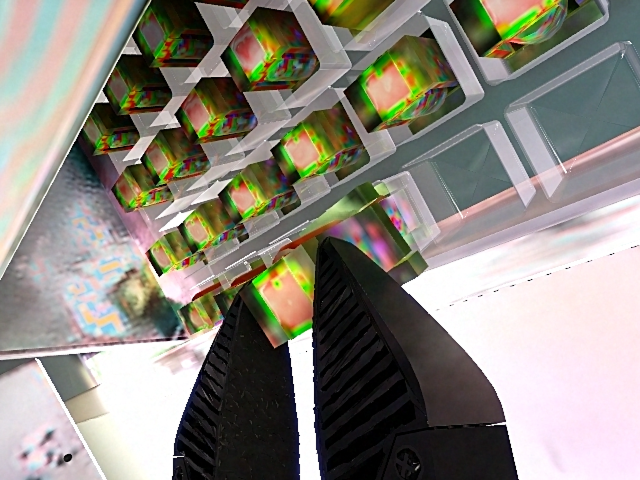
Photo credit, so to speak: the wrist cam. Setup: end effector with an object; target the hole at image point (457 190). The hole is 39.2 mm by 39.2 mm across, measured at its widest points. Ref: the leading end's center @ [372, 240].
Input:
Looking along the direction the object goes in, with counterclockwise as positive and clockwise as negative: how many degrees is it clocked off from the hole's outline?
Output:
7°

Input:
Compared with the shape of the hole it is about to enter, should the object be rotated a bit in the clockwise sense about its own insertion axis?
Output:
Yes

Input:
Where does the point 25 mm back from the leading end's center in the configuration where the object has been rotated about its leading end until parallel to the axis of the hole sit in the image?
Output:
[336, 265]

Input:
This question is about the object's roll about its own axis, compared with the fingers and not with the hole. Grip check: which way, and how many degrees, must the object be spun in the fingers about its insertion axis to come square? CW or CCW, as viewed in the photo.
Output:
CW 6°

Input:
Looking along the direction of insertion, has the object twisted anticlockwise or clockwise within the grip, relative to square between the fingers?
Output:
anticlockwise

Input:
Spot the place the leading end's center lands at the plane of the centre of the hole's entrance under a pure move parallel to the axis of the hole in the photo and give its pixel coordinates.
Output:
[415, 211]

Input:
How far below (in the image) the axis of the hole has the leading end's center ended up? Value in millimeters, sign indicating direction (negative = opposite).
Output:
13

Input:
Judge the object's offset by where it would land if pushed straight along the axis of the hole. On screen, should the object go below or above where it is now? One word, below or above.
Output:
above

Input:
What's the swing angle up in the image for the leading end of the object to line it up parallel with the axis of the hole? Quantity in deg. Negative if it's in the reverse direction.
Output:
0

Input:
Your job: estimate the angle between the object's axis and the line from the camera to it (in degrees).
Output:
33

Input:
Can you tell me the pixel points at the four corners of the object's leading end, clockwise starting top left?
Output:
[327, 223], [373, 187], [423, 260], [371, 289]

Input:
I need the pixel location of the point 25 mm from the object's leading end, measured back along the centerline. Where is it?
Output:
[337, 265]

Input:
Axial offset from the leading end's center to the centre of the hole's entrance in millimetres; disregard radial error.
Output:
41 mm

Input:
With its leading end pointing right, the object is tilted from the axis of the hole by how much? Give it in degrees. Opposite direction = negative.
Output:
-1

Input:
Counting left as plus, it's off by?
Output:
17 mm

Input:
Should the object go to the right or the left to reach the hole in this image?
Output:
The right

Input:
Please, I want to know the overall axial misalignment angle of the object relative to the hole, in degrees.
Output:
1
